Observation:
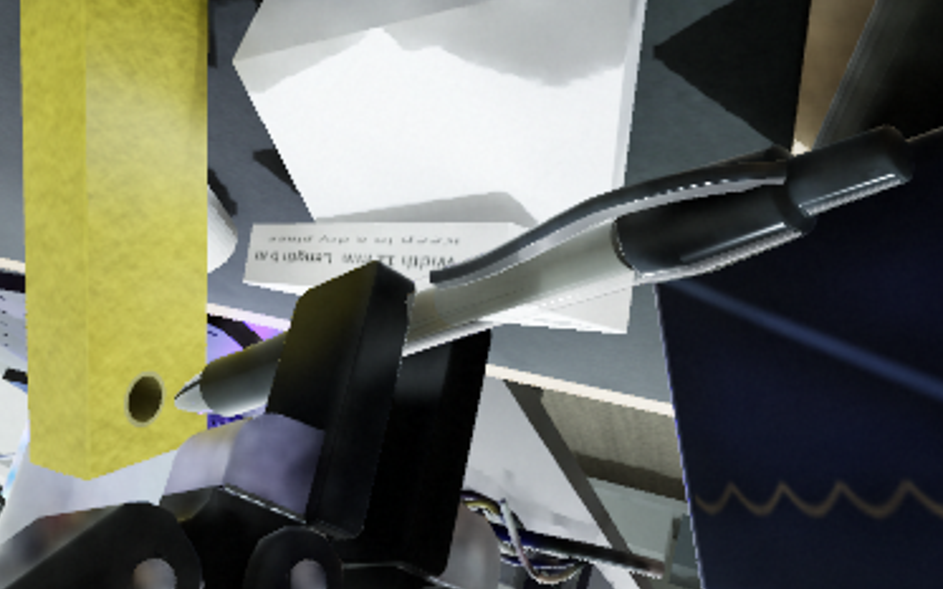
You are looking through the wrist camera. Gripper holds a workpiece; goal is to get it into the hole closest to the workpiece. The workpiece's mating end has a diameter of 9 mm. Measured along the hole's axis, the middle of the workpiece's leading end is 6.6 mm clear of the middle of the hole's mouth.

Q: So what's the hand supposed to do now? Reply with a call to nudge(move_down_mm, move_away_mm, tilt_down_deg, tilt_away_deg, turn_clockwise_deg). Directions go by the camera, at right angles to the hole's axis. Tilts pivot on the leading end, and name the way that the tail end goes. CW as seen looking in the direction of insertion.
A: nudge(1.3, -3.7, 14, 23, 0)

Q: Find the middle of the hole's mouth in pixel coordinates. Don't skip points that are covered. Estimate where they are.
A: (145, 399)

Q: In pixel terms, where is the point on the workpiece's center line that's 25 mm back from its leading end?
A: (244, 379)

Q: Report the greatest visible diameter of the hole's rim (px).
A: 48 px

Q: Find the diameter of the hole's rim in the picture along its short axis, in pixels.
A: 33 px

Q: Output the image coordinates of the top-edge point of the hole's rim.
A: (151, 375)

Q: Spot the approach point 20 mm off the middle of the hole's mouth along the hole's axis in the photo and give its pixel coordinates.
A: (218, 416)
